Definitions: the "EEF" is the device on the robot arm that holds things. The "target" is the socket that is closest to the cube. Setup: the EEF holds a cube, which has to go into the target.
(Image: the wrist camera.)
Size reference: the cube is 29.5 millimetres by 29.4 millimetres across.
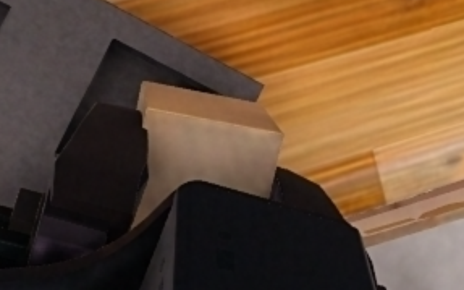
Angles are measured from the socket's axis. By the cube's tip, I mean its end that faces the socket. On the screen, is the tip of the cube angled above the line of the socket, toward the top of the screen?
Yes

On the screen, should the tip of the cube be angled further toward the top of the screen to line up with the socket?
No

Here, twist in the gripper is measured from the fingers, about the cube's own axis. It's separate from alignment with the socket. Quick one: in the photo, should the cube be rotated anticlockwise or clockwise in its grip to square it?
It should be rotated clockwise in its grip.

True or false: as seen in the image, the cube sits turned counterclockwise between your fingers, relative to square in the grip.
True

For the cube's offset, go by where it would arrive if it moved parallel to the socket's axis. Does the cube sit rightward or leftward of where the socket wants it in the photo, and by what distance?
Rightward, 11 mm

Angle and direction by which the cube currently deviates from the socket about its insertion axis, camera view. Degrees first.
16° counterclockwise

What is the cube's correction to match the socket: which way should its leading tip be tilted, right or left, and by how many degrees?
Left, 4 degrees

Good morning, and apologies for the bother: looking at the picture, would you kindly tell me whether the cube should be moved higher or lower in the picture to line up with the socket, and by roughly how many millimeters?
Higher, by 6 mm

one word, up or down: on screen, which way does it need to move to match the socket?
up

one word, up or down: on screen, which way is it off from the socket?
down
